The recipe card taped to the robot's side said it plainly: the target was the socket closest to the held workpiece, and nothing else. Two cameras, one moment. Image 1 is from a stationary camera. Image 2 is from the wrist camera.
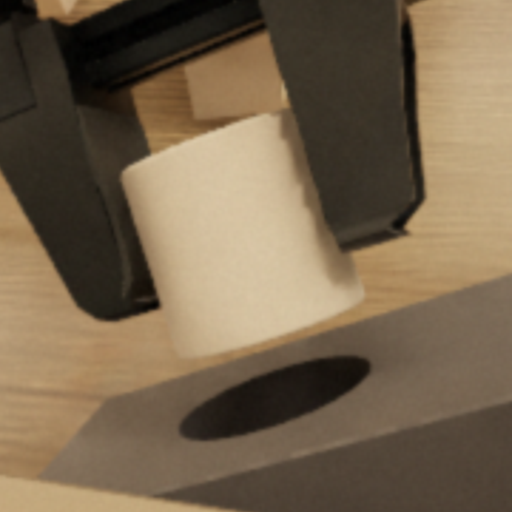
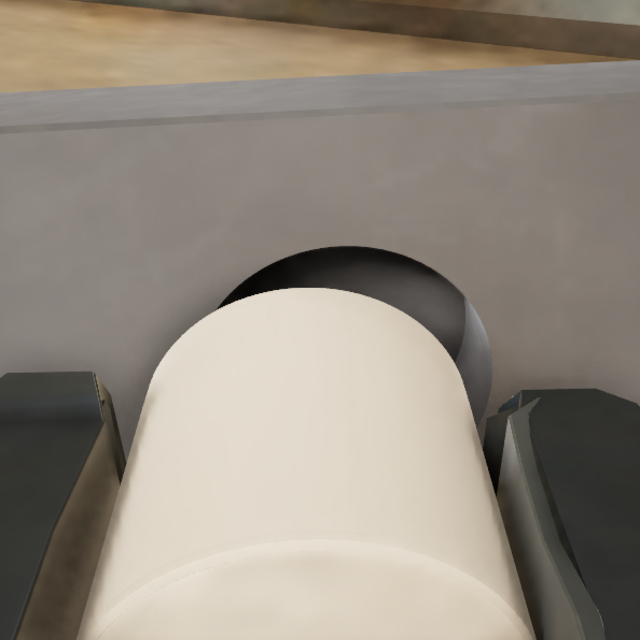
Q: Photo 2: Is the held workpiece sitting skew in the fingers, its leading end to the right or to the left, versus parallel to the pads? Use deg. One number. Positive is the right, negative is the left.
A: 0

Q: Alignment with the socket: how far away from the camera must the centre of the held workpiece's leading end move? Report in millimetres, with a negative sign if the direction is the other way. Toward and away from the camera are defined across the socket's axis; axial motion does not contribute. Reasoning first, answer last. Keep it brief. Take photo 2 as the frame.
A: Photo 2: leading end at (308, 423), socket at (344, 384)
Photo 1: leading end at (270, 327), socket at (272, 396)
Let g be the gap along the axis, d the offset away from photo 2's camera, and s the offset to the right in photo 2
s ≈ -4.0 mm
In photo 2 it looks 3.3 mm out along the axis: 0.49 g + 0.87 d + 0.04 s = 3.3
In photo 1 it looks 10.2 mm out along the axis: 0.96 g + 0.26 d + 0.06 s = 10.2
Solving: g = 11.6 mm, d = -2.5 mm
So: +2.5

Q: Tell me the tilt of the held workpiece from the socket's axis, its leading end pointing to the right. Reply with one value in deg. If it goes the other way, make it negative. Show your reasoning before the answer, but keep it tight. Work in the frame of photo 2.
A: Leading end at (308, 423)
20 mm back along its center line: (308, 588)
If it were straight, that would be at (313, 571)
The difference has a component of 6.3 px to the left
At about 13.79 px/mm, that's 6.3 / 13.79 = 0.5 mm
Its back end leans asin(0.5 / 20) = 1° that way, so its leading end points to the right
So: +1

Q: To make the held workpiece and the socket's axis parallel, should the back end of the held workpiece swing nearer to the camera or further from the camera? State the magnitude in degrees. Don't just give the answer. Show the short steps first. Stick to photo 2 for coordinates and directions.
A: If it were straight, the held workpiece would be seen about 32° from end-on
It's seen about 37° from end-on
Its back end leans 37 - 32 = 5° further from the camera, so its leading end points nearer to the camera
So: nearer, 5°
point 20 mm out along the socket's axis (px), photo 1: (230, 282)
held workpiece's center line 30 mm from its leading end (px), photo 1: (211, 142)
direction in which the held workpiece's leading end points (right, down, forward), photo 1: [0.32, 0.93, 0.15]
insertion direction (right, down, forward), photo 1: [0.37, 0.90, 0.22]
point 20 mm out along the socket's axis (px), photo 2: (358, 495)
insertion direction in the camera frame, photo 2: [-0.08, -0.39, 0.92]
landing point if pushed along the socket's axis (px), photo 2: (306, 367)
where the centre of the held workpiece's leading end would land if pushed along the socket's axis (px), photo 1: (294, 394)

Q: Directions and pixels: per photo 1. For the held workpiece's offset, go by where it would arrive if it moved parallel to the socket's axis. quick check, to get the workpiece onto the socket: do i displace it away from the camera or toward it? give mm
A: away from the camera, 3.3 mm

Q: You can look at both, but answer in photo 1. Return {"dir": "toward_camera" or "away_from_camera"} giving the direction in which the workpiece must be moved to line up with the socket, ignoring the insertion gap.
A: {"dir": "away_from_camera"}
